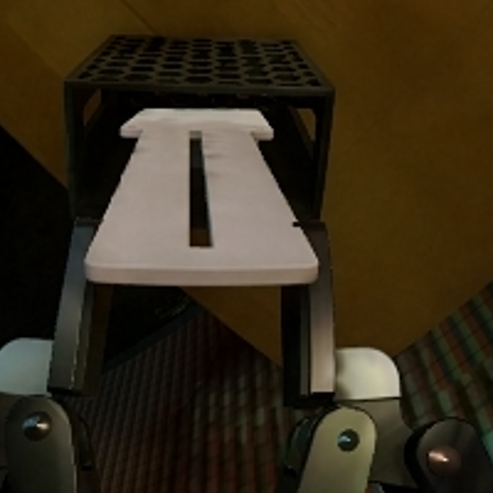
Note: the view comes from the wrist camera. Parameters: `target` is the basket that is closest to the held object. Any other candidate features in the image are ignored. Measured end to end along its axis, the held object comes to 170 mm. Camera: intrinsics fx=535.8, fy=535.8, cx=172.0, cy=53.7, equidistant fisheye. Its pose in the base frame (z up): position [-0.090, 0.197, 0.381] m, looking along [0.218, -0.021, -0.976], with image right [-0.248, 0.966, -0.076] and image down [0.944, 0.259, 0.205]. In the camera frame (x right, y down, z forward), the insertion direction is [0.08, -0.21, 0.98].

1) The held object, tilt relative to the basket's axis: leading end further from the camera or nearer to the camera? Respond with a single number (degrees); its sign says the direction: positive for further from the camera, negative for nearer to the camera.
10
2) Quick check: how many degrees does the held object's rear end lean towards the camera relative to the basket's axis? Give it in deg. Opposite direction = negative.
10
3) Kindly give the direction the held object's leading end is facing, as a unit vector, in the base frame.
[0.17, 0.00, -0.98]
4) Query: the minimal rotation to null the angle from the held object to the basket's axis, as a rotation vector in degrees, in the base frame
[0, 10, 0]
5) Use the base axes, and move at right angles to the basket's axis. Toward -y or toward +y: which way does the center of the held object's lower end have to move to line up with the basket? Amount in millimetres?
+y, 0.4 mm
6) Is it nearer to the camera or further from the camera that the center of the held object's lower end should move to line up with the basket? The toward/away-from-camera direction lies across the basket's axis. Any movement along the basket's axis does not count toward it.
further
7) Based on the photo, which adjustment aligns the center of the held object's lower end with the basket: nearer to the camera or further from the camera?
further
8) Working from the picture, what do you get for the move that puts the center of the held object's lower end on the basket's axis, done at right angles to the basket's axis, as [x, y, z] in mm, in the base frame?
[10.7, 0.4, 0.0]
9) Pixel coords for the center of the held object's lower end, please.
[201, 138]
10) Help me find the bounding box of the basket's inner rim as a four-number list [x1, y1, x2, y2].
[71, 87, 326, 213]
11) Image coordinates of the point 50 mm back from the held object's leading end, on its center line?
[204, 163]
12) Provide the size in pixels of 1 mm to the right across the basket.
2.0
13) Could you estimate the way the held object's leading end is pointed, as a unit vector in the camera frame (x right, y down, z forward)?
[0.03, -0.04, 1.00]
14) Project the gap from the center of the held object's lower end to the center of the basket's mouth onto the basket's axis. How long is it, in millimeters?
Unclear at this size: probably 0 to 8 mm. A closer look would settle it.
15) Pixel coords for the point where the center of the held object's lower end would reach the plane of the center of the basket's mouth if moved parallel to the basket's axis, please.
[201, 134]
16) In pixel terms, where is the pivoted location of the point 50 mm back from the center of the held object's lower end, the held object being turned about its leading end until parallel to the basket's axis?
[197, 183]
